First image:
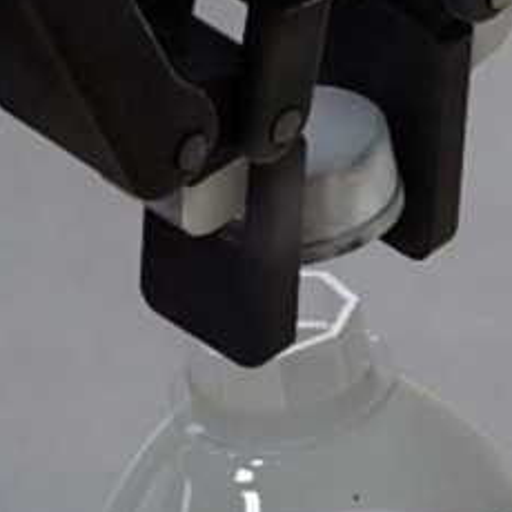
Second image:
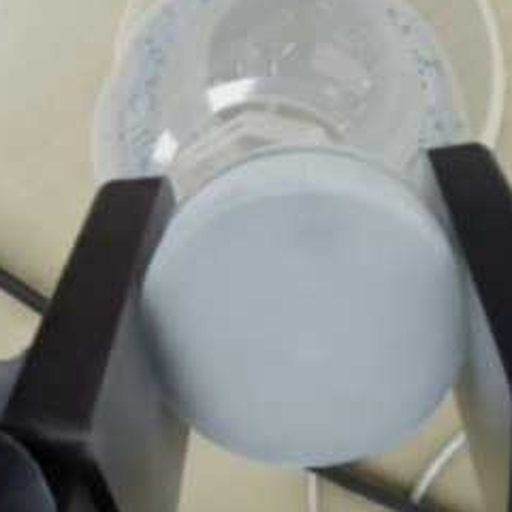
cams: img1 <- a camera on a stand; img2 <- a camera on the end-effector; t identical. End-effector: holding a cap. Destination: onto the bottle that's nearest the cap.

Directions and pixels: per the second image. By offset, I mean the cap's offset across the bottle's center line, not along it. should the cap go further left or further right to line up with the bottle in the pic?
further left

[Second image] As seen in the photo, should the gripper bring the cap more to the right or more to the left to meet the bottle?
It should bring it more to the left.

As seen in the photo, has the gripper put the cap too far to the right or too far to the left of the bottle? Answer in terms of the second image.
It has put it too far to the right.

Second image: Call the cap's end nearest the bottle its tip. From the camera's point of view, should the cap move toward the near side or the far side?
Toward the near side.

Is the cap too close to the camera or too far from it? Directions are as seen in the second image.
Too far
